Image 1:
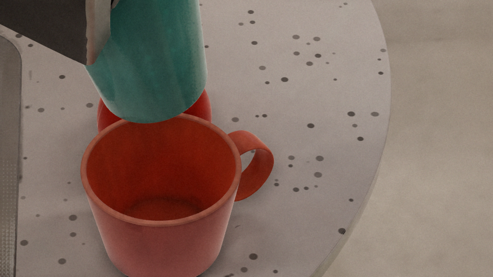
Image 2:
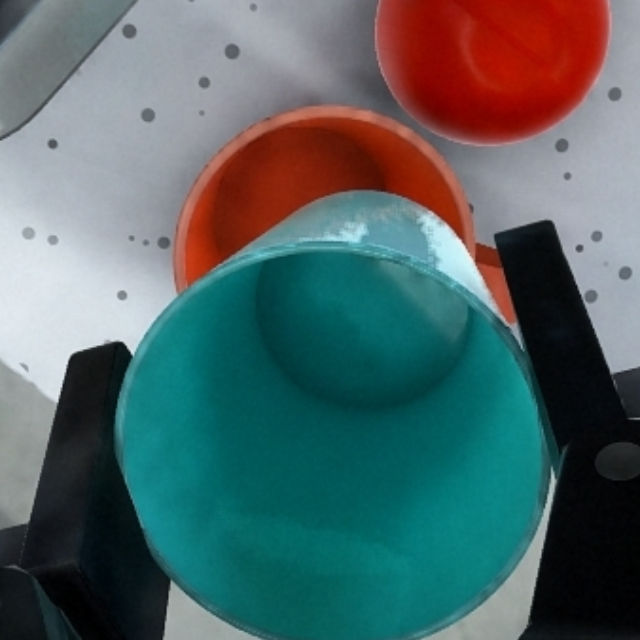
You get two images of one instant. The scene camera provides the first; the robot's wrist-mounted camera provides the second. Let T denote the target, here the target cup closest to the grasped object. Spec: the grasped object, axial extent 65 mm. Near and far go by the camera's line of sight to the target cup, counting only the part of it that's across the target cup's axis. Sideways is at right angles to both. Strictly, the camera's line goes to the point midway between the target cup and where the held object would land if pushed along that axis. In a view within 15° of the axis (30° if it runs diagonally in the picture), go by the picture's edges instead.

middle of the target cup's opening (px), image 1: (161, 164)
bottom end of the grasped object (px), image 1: (154, 82)
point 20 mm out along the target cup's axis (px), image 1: (159, 124)
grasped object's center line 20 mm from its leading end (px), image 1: (142, 43)
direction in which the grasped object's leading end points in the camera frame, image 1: [0.14, 0.60, 0.79]
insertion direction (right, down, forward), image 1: [-0.03, 0.72, 0.69]
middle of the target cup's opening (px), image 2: (327, 259)
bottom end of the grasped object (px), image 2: (364, 302)
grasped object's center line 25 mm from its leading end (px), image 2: (354, 348)
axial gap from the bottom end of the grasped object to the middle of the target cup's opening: 0.037 m
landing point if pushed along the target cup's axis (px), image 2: (330, 246)
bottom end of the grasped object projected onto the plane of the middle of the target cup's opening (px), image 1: (157, 160)

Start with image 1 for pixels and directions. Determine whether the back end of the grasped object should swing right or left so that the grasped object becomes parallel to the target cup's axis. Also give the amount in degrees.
10.4° right

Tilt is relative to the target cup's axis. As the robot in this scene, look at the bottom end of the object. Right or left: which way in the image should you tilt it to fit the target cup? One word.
left

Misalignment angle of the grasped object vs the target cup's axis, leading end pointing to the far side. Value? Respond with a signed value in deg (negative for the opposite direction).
8.2

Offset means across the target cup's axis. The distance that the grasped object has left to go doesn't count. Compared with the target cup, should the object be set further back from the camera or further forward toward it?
Further forward

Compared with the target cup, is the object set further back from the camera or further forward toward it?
Further back
